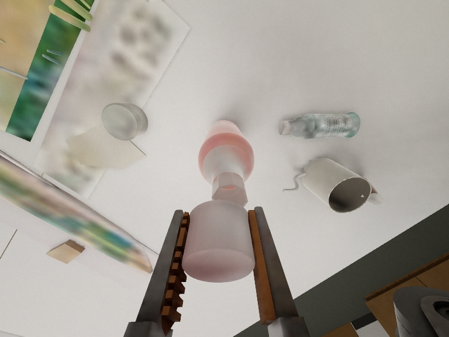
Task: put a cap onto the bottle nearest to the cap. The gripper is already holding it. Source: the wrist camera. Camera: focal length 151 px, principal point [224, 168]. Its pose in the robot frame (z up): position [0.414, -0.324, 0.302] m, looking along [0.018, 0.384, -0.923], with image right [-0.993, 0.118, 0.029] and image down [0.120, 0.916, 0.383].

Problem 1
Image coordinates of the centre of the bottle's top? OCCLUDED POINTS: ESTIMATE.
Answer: [229, 199]
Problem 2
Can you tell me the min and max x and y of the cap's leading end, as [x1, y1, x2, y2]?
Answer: [189, 199, 249, 237]
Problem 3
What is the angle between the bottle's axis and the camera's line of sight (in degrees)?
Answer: 34 degrees
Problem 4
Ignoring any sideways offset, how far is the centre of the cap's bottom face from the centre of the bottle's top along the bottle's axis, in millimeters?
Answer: 22.2 mm
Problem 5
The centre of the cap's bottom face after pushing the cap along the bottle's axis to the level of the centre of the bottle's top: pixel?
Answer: [219, 197]
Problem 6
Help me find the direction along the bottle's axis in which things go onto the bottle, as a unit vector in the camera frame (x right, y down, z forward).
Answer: [-0.03, -0.38, 0.92]
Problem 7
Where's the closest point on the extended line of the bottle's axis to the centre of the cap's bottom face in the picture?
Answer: [232, 223]
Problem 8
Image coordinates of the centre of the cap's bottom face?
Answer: [219, 221]
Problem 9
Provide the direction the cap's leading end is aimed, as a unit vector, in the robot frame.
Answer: [-0.04, -0.21, -0.98]
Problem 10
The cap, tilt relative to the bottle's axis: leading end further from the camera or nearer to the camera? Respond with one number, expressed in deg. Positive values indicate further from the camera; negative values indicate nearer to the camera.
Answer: -12
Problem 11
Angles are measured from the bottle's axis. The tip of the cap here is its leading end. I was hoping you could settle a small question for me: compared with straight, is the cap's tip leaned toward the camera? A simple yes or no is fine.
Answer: Yes
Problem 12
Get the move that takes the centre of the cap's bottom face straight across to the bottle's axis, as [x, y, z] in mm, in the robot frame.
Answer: [-6.6, 2.9, 0.0]
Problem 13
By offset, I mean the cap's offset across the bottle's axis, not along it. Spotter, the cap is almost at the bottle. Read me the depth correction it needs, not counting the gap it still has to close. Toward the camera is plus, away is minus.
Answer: -2.4 mm
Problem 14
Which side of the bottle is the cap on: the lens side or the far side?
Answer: the lens side
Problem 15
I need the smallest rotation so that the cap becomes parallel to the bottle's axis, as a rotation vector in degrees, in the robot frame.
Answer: [12, -2, 0]
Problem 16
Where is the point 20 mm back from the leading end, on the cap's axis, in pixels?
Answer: [218, 262]
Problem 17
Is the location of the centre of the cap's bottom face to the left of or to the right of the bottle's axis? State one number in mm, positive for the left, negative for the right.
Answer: 6.8
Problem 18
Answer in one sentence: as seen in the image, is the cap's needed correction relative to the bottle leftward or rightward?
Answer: Its needed correction is rightward.
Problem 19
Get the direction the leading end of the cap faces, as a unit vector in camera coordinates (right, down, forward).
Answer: [-0.01, -0.57, 0.82]
